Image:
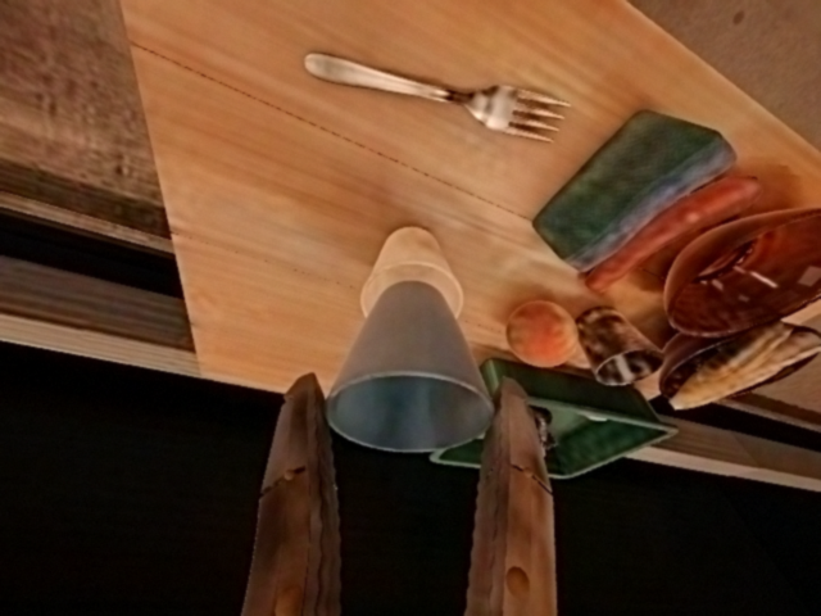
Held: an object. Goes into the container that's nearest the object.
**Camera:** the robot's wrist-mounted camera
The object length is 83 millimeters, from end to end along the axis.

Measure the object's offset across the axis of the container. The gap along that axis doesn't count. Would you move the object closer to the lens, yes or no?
No
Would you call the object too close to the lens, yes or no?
Yes
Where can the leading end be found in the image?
(411, 306)
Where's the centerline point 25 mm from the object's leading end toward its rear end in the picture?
(411, 332)
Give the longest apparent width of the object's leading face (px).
68
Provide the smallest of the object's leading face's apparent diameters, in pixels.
50
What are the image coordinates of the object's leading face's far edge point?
(411, 329)
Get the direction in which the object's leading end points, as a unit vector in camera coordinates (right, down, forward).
[0.02, -0.68, 0.74]
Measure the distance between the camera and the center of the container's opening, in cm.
23.3 cm
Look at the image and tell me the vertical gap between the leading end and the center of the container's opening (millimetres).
32.5
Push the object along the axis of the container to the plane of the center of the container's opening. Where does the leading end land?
(411, 279)
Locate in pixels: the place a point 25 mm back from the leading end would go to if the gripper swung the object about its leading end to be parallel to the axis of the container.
(411, 332)
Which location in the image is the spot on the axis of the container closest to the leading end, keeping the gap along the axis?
(411, 333)
